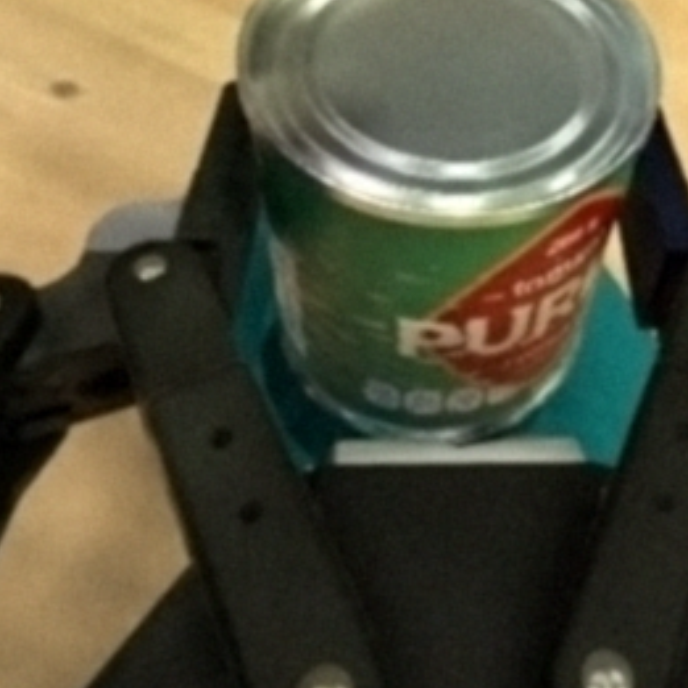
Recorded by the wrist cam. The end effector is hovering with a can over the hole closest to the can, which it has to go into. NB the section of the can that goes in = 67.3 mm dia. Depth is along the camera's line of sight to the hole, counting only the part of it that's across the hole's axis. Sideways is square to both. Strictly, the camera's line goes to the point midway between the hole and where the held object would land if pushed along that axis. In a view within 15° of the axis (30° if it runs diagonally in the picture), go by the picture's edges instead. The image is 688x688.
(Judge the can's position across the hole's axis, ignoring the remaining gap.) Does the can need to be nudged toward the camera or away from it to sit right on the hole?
Toward it
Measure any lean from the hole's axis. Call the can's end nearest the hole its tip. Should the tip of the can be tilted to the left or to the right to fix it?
The tip should be tilted to the left.
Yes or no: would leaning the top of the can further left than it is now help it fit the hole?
no
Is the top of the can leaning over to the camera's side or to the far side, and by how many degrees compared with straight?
To the far side, 2 degrees.
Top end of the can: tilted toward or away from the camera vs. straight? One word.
away
